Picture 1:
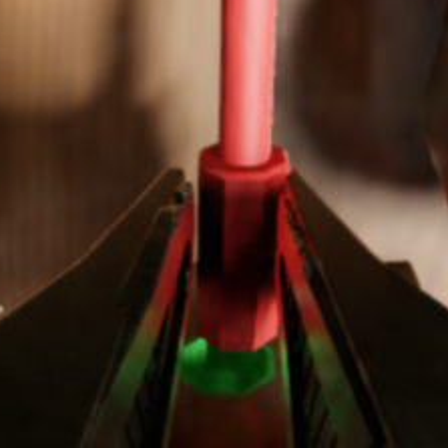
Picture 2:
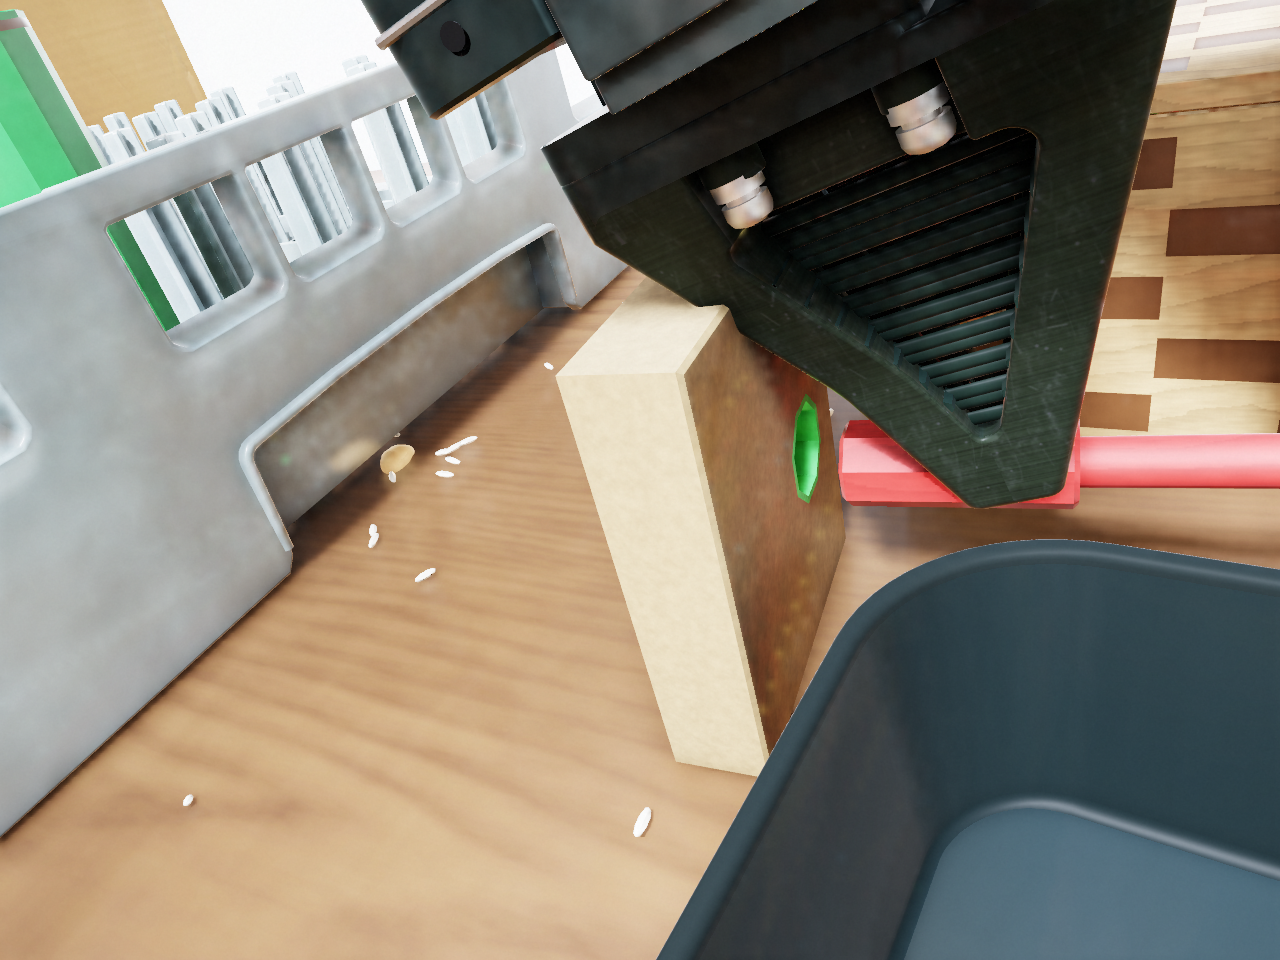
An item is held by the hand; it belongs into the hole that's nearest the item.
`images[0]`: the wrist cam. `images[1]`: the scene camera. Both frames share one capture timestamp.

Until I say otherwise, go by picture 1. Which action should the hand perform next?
Move the item 2 mm left and 2 mm towards the camera. Then slide it straight in.
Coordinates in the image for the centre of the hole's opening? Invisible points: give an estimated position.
(224, 361)
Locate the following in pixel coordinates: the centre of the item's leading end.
(236, 328)
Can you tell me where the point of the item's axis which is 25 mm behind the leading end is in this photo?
(241, 215)
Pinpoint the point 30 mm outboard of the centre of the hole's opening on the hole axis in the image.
(232, 229)
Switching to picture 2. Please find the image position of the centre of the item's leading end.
(846, 463)
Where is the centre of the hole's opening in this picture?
(807, 449)
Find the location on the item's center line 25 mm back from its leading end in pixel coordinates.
(1002, 462)
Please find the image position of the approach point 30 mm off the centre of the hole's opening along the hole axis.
(988, 451)
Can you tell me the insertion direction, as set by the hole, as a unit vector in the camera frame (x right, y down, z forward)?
[-0.90, -0.03, 0.43]
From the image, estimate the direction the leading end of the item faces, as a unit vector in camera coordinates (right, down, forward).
[-0.90, 0.00, 0.43]
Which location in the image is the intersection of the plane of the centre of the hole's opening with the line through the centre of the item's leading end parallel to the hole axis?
(806, 462)
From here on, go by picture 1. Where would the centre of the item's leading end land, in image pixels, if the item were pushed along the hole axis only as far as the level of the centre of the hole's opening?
(234, 356)
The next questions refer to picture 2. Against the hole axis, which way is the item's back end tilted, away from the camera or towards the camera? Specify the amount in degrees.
0 deg
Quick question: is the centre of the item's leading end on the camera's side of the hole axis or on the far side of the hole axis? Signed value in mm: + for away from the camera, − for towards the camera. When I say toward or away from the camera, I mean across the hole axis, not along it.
-1
